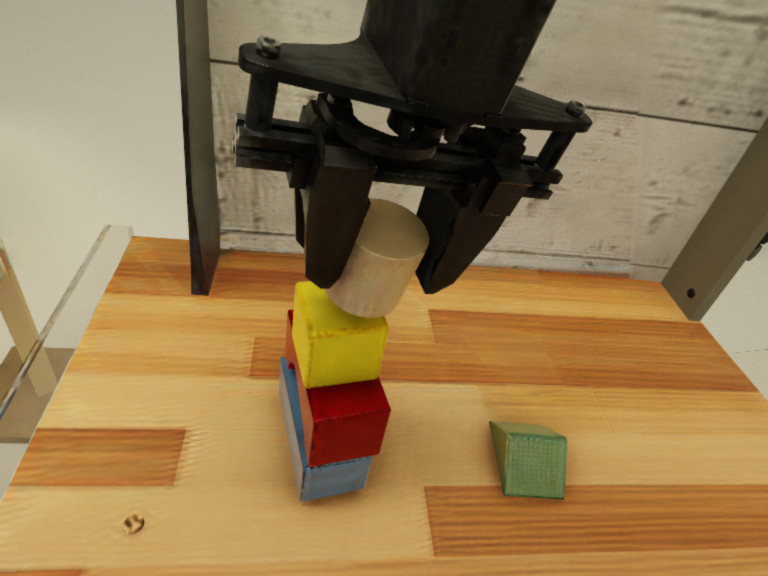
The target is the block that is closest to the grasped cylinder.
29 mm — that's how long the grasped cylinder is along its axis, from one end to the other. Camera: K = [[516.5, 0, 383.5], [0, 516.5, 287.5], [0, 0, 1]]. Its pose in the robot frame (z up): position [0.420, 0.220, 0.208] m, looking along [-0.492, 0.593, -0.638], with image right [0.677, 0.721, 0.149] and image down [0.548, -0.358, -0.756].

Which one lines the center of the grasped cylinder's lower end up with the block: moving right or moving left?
Left
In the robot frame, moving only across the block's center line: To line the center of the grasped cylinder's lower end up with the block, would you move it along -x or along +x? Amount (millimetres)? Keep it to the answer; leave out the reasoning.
-x, 4 mm
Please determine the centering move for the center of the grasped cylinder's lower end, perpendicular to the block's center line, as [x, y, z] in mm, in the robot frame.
[-3.5, -5.9, 0.0]
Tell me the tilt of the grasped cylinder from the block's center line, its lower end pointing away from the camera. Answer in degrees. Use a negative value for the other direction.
+4.8
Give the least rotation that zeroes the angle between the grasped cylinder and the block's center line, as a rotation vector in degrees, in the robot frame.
[3, -10, 0]
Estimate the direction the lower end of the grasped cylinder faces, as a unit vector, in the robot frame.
[-0.18, -0.06, -0.98]
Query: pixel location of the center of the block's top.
(340, 302)
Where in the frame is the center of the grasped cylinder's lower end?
(361, 287)
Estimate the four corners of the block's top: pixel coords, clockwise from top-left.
(294, 280), (367, 274), (390, 326), (310, 335)
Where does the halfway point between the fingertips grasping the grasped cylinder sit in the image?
(371, 270)
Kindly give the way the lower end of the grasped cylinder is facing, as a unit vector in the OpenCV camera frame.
[-0.31, 0.66, 0.68]
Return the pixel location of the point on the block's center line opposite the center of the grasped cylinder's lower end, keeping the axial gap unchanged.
(342, 287)
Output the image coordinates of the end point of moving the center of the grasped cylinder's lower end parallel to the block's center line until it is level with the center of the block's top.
(359, 302)
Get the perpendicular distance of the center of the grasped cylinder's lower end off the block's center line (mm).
7 mm
